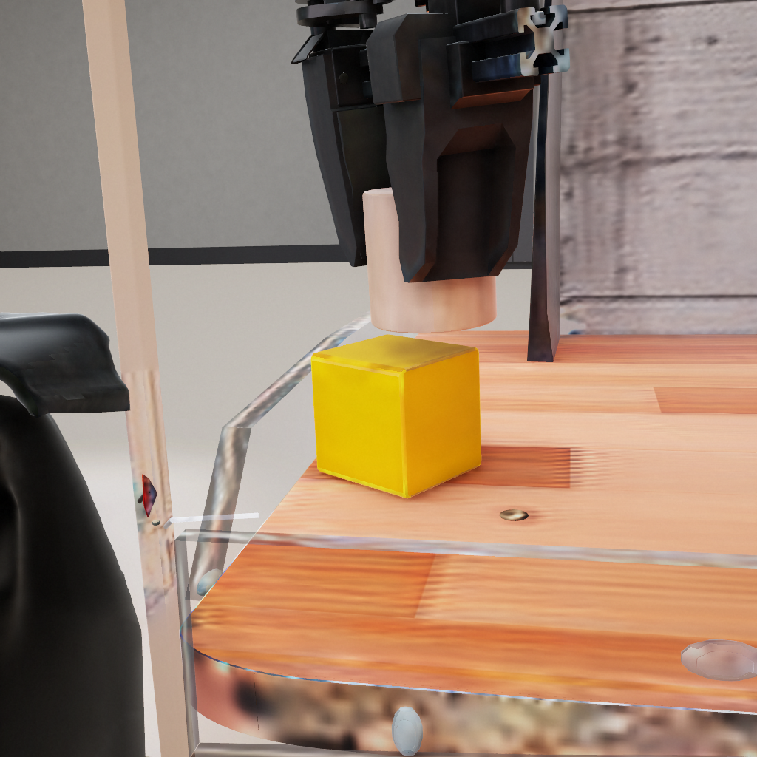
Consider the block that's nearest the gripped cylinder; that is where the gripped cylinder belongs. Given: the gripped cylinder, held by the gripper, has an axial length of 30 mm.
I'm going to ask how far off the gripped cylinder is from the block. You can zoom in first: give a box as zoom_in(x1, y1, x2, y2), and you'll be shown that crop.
zoom_in(200, 120, 650, 570)
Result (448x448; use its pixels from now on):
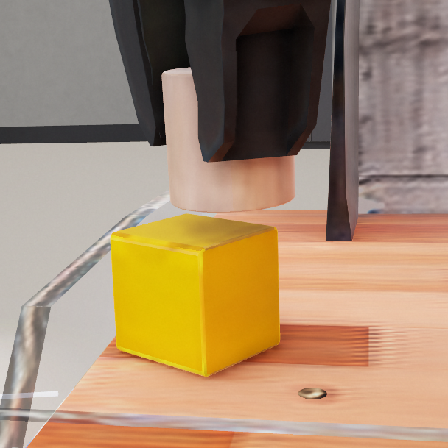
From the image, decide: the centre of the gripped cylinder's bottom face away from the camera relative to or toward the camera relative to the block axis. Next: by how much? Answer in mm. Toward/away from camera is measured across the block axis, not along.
toward, 1.6 mm
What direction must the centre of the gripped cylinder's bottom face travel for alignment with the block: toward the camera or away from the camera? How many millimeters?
away, 1.6 mm
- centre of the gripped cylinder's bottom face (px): (232,199)
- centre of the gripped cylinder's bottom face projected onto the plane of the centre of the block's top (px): (233,229)
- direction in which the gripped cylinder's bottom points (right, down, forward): [0.06, 0.96, 0.27]
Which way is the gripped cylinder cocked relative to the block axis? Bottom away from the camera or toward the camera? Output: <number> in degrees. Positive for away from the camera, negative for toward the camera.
1
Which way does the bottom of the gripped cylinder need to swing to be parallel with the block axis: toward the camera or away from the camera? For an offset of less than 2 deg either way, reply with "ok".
ok
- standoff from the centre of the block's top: 7.0 mm
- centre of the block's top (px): (193,228)
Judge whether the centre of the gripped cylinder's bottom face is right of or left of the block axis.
right
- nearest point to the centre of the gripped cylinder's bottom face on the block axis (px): (192,199)
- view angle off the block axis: 77 deg
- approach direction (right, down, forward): [0.04, 0.97, 0.25]
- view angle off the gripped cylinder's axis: 78 deg
